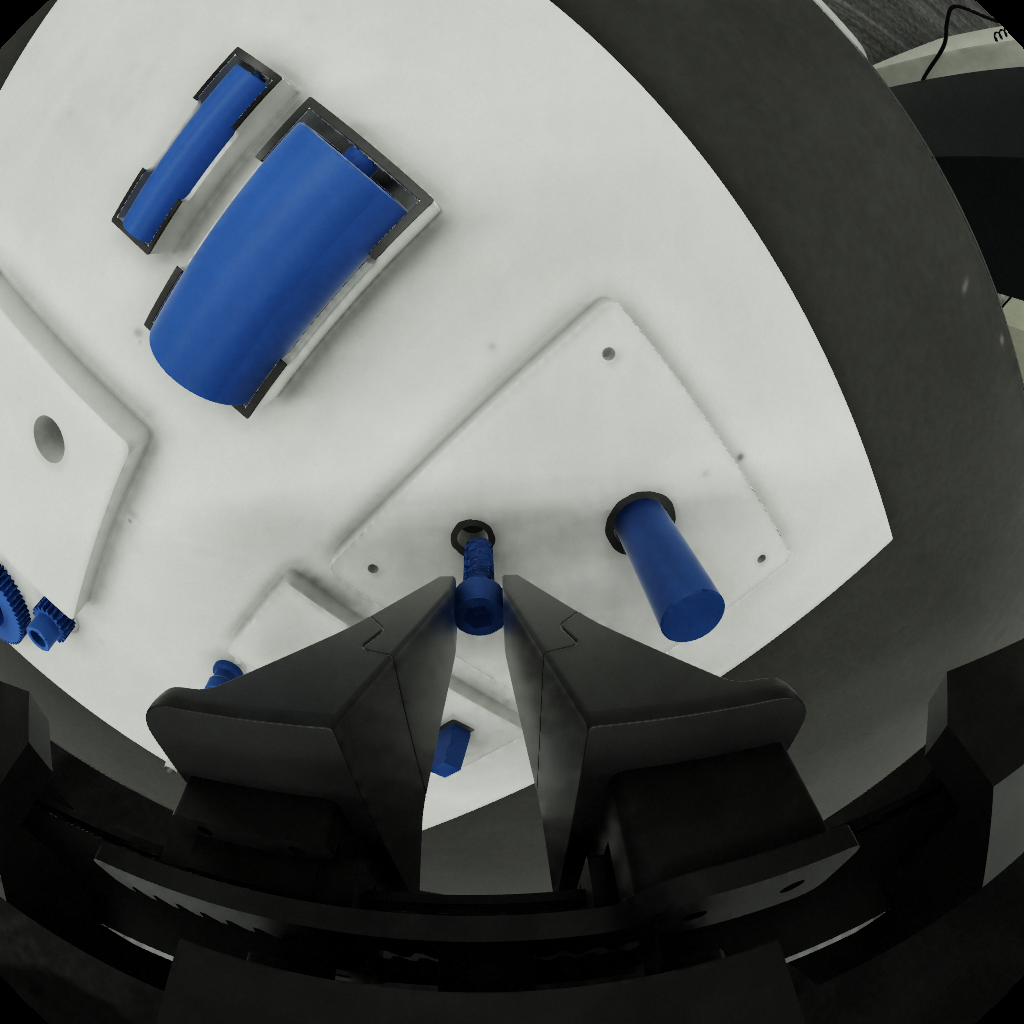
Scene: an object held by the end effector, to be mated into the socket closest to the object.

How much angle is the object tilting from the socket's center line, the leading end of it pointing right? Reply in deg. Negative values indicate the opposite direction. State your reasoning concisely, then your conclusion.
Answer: Leading end at (478, 548)
20 mm back along its center line: (479, 595)
If it were straight, that would be at (479, 593)
The difference has a component of 0.4 px left
At about 4.01 px/mm, that's 0.4 / 4.01 = 0.1 mm
Its back end leans asin(0.1 / 20) = 0° that way
Answer: 0

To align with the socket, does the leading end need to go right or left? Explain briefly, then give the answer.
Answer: Leading end at (478, 548), socket at (472, 538)
Gap along the axis ≈ 2.0 mm
Pushed straight in, it lands at (478, 544)
Its miss has a component of 5.6 px right
Scale that way ≈ 3.5 px/mm
Offset = 5.6 / 3.5 = 1.6 mm
Answer: left

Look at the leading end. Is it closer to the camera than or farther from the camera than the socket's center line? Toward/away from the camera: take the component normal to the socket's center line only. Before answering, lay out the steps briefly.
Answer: Leading end at (478, 548), socket at (472, 538)
Gap along the axis ≈ 2.0 mm
Pushed straight in, it lands at (478, 544)
Its miss has a component of 6.0 px farther from the camera
Scale that way ≈ 2.92 px/mm
Offset = 6.0 / 2.92 = 2.1 mm
Answer: farther

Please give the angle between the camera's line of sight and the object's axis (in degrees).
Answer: 36

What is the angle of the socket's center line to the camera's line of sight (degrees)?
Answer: 33

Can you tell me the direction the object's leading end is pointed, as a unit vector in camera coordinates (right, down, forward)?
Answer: [-0.06, -0.52, 0.85]
